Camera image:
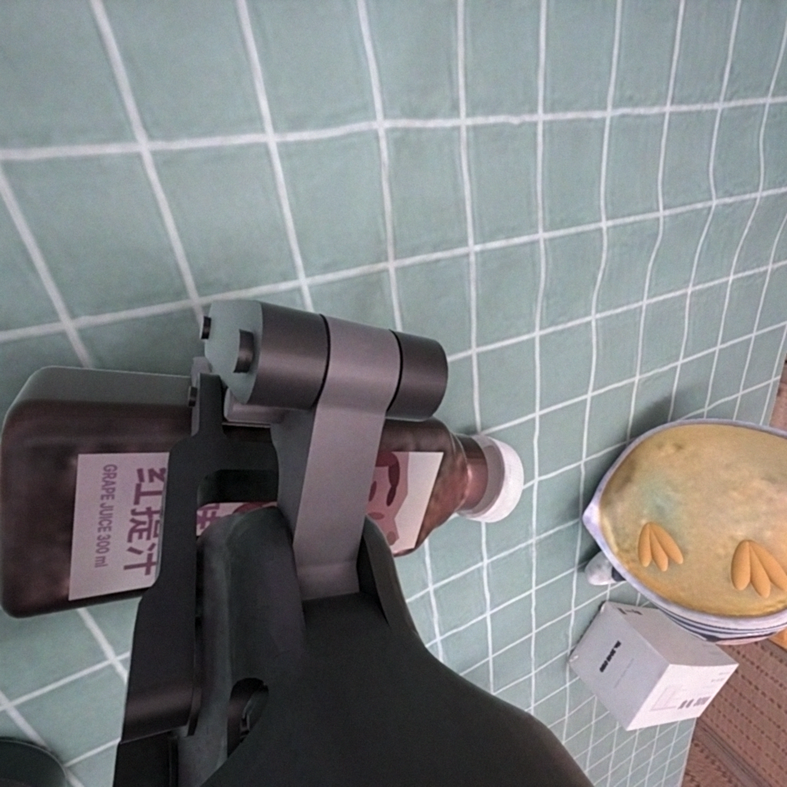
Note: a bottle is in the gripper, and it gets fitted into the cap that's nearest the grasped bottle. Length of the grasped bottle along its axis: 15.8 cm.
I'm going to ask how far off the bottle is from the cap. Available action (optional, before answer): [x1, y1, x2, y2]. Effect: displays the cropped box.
[330, 350, 550, 570]
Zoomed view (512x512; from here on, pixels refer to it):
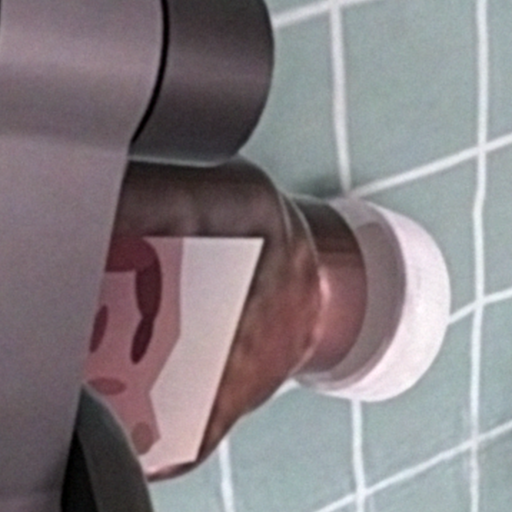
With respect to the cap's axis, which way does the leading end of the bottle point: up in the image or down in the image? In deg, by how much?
Up, 13 deg
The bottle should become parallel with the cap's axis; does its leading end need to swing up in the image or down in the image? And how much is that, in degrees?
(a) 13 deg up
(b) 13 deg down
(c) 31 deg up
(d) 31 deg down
b
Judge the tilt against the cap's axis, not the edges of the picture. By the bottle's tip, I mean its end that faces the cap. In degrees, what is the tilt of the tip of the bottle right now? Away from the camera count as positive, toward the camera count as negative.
+3°
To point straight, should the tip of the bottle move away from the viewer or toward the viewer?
toward
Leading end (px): [302, 284]
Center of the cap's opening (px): [331, 292]
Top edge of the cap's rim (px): [352, 207]
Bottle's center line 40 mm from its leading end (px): [140, 289]
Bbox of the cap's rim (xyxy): [272, 207, 399, 383]
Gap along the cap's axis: 8 mm
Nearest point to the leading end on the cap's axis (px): [302, 284]
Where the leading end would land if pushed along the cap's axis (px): [331, 292]
